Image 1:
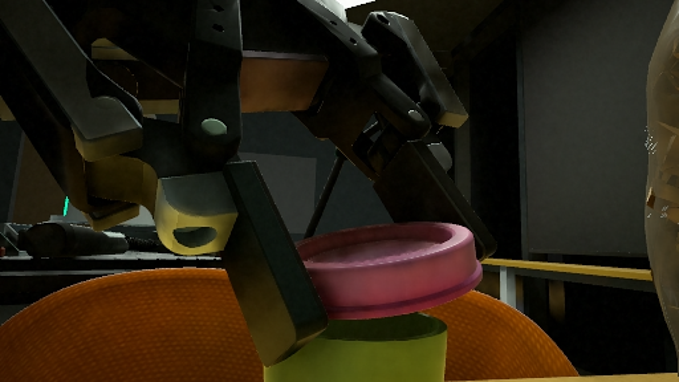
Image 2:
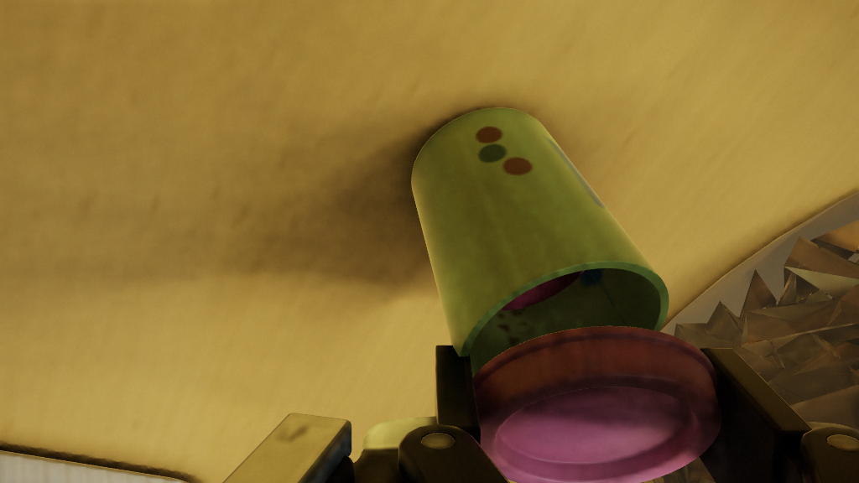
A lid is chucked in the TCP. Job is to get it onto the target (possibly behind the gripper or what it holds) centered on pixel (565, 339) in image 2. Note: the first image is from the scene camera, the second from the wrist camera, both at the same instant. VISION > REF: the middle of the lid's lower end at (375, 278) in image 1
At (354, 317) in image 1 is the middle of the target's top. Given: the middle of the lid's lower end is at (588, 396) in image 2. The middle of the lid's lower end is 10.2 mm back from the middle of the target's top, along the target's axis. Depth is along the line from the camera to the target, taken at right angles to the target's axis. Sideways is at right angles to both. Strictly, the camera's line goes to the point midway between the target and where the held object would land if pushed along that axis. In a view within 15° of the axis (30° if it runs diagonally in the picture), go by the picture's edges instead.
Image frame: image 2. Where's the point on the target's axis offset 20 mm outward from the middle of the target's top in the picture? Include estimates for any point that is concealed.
(606, 424)

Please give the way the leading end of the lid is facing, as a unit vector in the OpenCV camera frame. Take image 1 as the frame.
[0.14, 0.99, 0.05]

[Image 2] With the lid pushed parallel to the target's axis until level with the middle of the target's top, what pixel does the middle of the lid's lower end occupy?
(568, 355)

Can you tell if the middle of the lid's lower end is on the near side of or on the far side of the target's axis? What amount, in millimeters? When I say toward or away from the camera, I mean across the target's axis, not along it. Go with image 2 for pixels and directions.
Far side, 6 mm

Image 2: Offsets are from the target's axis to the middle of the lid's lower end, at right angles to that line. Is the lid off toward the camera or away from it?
away

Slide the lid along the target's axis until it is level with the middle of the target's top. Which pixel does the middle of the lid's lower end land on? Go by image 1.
(374, 321)

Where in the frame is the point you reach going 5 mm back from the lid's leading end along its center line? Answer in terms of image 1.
(373, 258)

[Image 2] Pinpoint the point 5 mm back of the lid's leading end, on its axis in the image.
(591, 419)

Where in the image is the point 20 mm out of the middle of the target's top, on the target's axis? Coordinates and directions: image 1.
(357, 237)

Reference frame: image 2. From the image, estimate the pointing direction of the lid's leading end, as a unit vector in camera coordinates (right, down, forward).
[-0.01, -0.75, 0.66]
